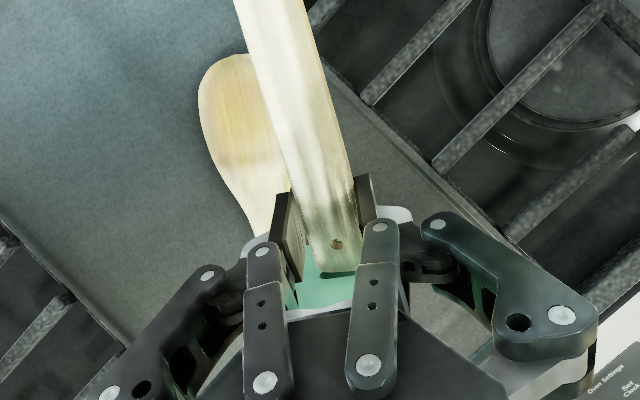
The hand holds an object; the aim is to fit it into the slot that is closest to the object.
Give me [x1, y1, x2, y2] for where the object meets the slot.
[190, 60, 460, 330]
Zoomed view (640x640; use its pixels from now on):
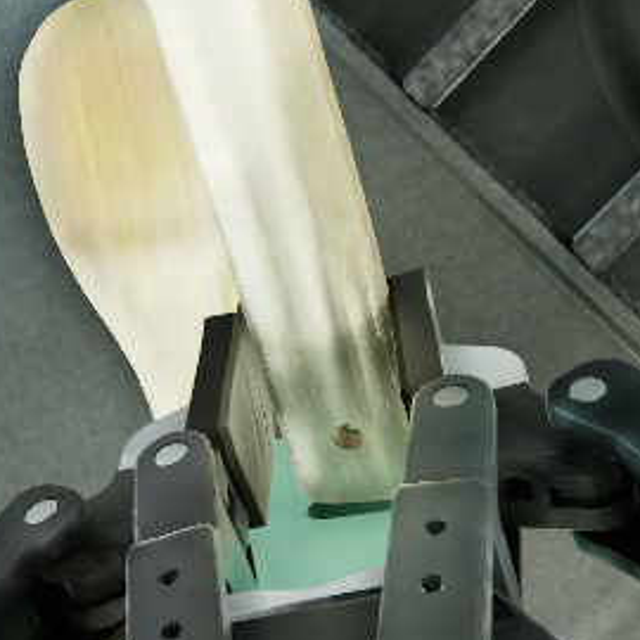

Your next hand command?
Tilt the object's back end 13.8° away from the camera, pivoting on its leading end. Move the object 1.5 mm towards the camera. Then slide it straight in.

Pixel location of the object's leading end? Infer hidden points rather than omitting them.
x=367, y=491

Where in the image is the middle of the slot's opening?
x=371, y=502

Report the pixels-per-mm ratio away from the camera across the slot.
2.8

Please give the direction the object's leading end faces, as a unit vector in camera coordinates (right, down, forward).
[0.24, 0.76, 0.61]

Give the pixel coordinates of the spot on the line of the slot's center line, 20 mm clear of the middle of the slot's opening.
x=344, y=419

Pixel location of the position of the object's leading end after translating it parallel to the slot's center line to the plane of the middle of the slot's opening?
x=369, y=498

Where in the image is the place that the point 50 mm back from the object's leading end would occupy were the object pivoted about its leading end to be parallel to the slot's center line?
x=294, y=272
